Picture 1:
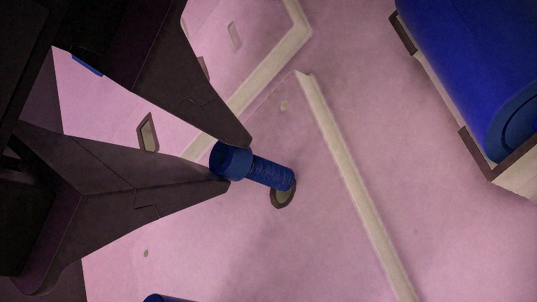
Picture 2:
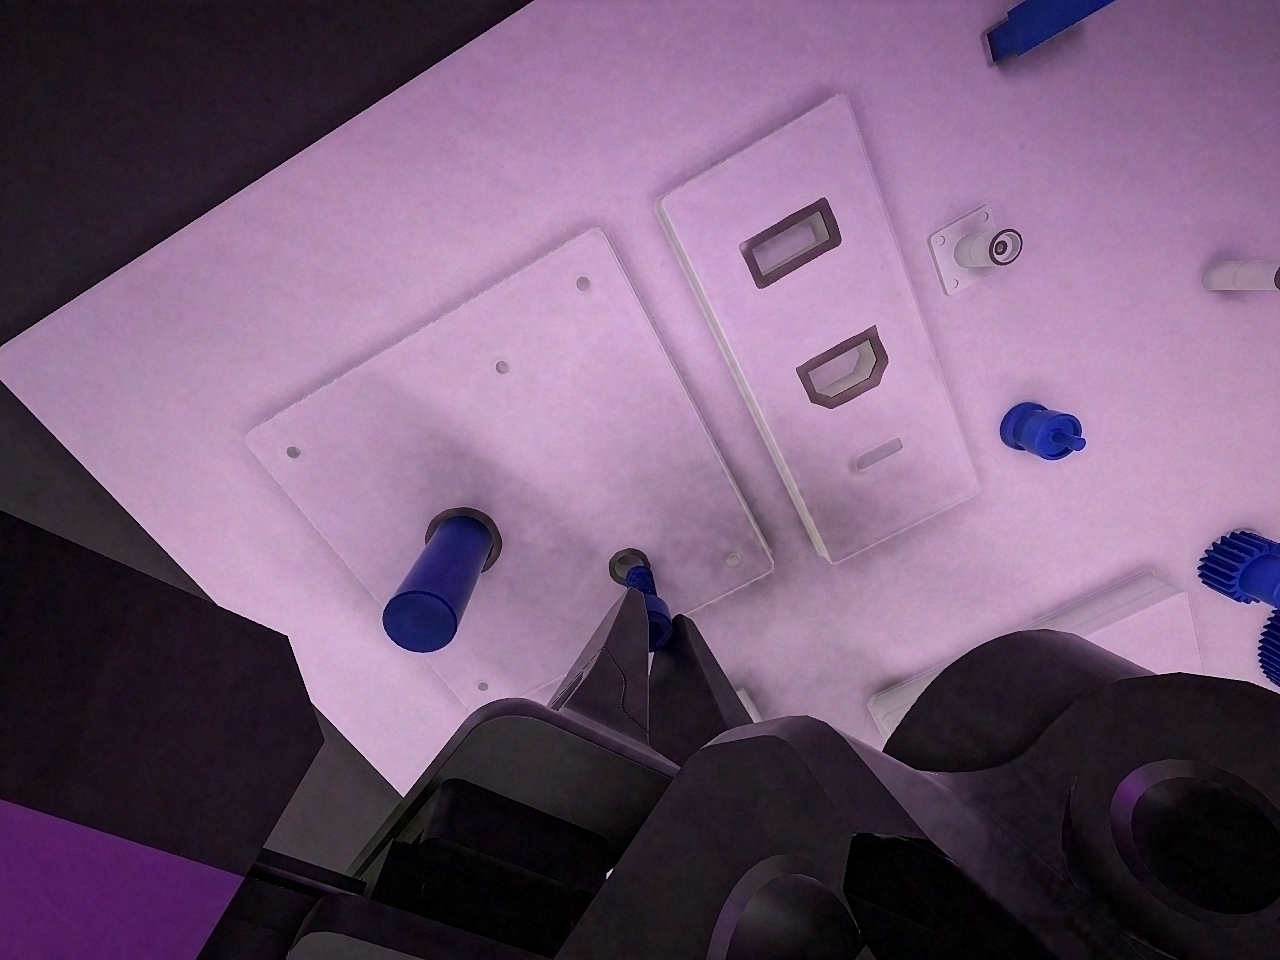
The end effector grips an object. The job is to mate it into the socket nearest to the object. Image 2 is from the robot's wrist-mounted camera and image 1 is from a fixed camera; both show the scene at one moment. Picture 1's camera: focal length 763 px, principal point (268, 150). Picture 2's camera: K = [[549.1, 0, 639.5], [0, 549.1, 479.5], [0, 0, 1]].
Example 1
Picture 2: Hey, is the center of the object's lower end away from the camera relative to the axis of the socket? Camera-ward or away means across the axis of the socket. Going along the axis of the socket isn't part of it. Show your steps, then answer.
Picture 2: leading end at (639, 576), socket at (629, 567)
Picture 1: leading end at (286, 180), socket at (282, 190)
Let g be the gap along the axis, d the offset away from picture 2's camera, and s the offset to the right in picture 2
s ≈ 2.7 mm
In picture 2 it looks 3.0 mm out along the axis: 0.48 g + 0.88 d - 0.01 s = 3.0
In picture 1 it looks 0.0 mm out along the axis: 0.77 g - 0.56 d + 0.31 s = 0.0
Solving: g = 1.0 mm, d = 2.9 mm
Answer: yes

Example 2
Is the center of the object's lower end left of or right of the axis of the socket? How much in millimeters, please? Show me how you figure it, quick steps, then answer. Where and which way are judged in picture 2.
Leading end at (639, 576), socket at (629, 567)
Gap along the axis ≈ 1.0 mm
Pushed straight in, it lands at (639, 575)
Its miss has a component of 8.8 px right
Scale that way ≈ 3.29 px/mm
Offset = 8.8 / 3.29 = 2.7 mm
Answer: 2.7 mm right
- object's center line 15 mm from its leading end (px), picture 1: (252, 168)
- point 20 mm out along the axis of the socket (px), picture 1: (237, 175)
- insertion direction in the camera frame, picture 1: [0.74, 0.27, 0.62]
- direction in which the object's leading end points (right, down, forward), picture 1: [0.74, 0.28, 0.61]
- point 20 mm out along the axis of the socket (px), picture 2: (633, 603)
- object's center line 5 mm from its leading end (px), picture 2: (640, 585)
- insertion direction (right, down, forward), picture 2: [-0.07, -0.33, 0.94]
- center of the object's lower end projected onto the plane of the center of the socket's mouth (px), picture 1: (288, 180)

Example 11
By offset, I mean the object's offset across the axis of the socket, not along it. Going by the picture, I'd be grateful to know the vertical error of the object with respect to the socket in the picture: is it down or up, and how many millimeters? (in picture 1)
Up, 3.8 mm

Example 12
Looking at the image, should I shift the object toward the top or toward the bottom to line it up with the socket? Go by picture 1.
Shift it toward the bottom of the image.
